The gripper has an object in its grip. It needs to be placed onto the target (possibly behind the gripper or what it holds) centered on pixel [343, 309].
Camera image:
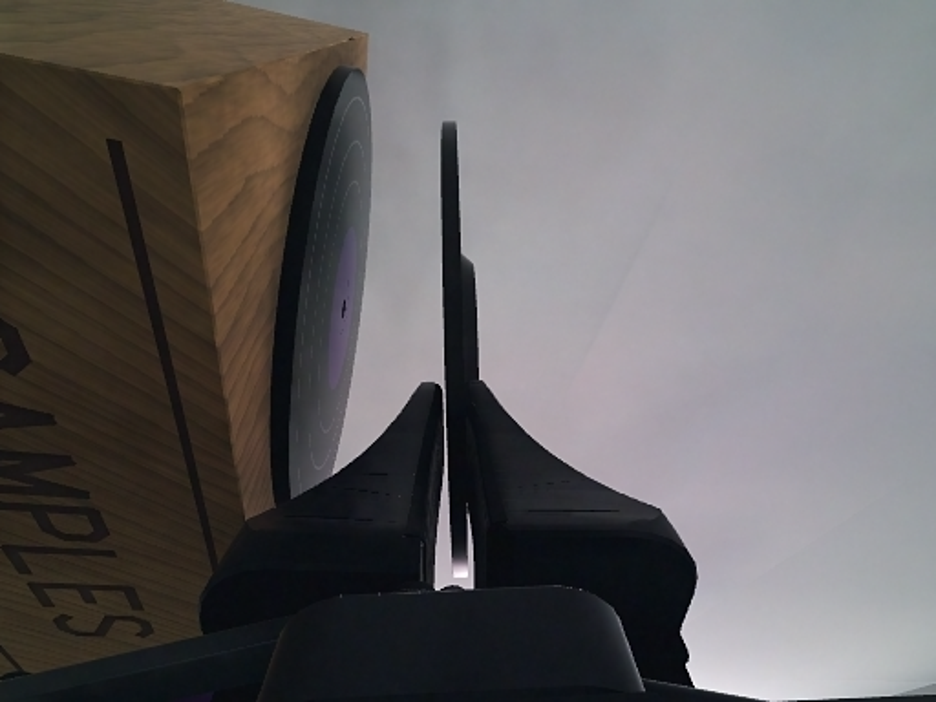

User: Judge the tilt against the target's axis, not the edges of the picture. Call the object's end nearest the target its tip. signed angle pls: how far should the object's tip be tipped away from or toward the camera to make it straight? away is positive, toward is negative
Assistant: -7°
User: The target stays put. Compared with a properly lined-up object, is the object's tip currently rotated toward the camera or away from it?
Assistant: The tip is rotated 7° away from the camera.
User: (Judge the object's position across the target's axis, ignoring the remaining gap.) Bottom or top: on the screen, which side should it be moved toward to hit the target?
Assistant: top
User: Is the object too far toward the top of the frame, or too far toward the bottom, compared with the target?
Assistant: Too far toward the bottom
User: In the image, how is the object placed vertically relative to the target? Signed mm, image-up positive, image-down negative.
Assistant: -9.6 mm
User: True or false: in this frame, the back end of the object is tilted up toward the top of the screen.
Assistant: True
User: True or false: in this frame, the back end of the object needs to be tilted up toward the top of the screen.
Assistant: False
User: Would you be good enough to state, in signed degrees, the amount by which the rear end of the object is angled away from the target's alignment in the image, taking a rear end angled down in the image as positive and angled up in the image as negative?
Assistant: -9°
